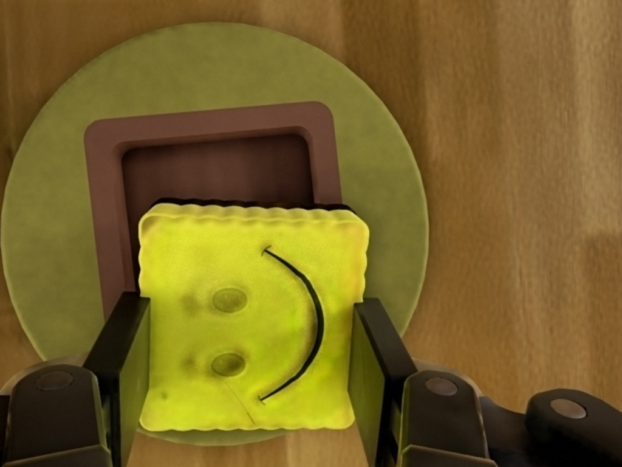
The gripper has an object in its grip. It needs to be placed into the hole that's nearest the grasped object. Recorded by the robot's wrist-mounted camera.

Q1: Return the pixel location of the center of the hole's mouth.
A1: (222, 234)
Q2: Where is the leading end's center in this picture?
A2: (252, 299)
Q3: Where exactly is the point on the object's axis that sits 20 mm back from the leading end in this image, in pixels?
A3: (253, 326)
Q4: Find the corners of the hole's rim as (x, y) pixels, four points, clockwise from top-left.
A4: (108, 142), (311, 124), (332, 322), (132, 348)
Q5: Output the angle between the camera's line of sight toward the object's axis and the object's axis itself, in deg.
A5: 18°
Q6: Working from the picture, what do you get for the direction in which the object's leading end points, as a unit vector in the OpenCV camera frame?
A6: [-0.11, -0.19, 0.97]
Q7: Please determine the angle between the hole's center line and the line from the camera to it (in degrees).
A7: 3°
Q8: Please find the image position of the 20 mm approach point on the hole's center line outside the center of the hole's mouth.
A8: (218, 235)
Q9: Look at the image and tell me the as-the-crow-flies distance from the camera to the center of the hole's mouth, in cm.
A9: 15.6 cm
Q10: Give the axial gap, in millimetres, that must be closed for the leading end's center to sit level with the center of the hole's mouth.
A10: Can't tell exactly when looking along the axis: roughly 0 to 16 mm. A look from the side would help.
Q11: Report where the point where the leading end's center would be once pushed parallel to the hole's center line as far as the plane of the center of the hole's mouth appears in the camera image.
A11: (252, 296)
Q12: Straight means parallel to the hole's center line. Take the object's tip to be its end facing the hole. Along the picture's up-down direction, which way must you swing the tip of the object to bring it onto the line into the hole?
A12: Downward
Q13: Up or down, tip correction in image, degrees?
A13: Down 11°
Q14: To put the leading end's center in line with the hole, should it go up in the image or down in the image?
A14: Up
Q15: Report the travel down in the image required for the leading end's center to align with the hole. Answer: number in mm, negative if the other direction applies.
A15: -16.8
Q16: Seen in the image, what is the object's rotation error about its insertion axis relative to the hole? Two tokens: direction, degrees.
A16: clockwise 8
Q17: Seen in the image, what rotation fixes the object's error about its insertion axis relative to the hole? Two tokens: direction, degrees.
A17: anticlockwise 8
